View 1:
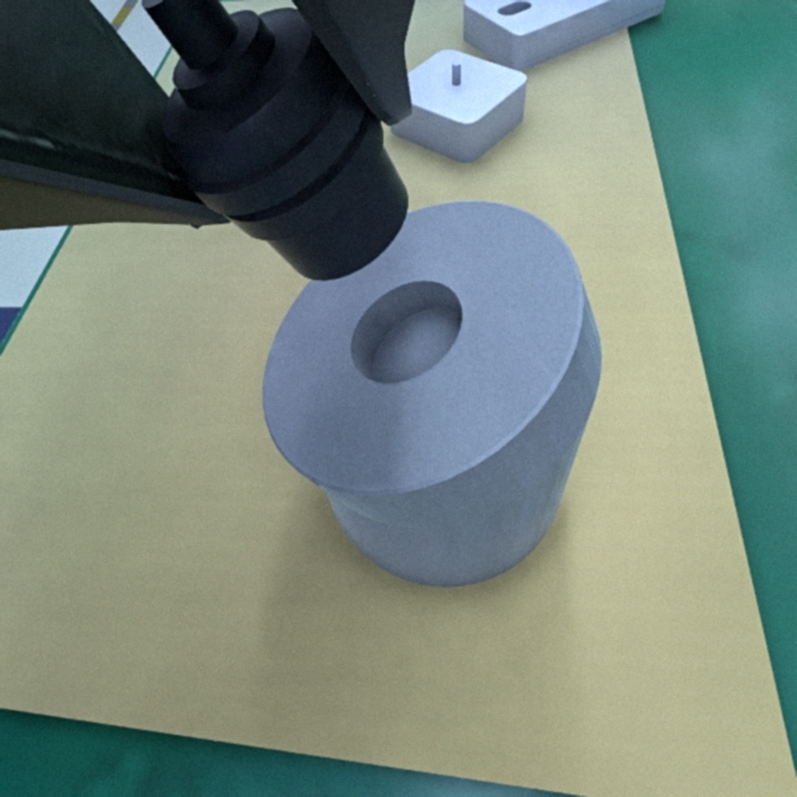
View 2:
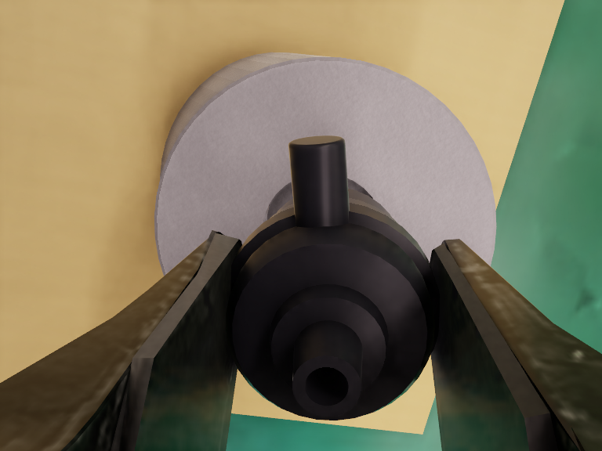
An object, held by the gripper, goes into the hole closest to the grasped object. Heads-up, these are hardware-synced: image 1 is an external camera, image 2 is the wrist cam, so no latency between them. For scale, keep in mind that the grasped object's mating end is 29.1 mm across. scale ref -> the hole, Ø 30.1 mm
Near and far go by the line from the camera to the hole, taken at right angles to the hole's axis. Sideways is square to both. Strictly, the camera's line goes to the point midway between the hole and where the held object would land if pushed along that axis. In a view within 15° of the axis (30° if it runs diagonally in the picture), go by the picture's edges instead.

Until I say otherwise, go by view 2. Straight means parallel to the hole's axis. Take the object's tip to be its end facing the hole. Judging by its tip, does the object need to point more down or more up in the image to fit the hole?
down
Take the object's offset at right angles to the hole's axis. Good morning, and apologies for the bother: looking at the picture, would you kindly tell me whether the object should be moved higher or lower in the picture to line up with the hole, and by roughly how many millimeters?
Lower, by 3.6 mm
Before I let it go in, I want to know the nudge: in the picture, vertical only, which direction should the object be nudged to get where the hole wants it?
Down
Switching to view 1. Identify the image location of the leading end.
[346, 223]
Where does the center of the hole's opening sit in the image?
[404, 329]
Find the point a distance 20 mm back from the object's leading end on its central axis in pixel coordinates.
[290, 149]
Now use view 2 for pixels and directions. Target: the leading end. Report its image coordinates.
[332, 255]
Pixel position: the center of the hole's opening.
[322, 233]
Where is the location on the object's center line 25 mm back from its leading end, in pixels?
[330, 306]
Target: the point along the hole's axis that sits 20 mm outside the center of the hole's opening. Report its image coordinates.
[320, 255]
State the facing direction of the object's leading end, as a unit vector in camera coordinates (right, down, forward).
[0.06, -0.30, 0.95]
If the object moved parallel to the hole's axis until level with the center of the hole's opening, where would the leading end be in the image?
[333, 219]
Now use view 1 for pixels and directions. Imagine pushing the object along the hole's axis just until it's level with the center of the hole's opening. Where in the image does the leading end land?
[411, 315]
